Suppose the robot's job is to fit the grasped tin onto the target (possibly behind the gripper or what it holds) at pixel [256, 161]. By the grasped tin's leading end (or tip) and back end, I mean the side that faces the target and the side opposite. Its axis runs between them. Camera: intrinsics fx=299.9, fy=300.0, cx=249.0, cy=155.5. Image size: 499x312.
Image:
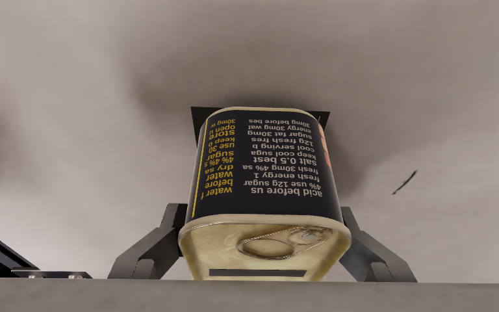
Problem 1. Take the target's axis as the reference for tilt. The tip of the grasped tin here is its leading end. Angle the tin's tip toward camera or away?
away

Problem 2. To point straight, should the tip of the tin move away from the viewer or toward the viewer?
away

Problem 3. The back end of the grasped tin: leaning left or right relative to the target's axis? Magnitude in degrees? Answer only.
0°

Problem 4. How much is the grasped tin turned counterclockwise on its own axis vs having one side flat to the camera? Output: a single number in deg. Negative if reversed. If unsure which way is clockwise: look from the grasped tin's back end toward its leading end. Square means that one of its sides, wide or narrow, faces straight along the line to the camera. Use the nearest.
-4

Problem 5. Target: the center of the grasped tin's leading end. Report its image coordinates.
(256, 172)

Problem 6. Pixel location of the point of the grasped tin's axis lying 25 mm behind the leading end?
(257, 217)

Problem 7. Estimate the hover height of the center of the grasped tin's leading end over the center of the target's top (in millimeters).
7.0

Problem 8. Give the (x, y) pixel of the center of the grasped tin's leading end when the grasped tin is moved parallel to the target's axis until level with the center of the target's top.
(256, 161)

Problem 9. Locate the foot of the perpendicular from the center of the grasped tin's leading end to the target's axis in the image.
(256, 171)
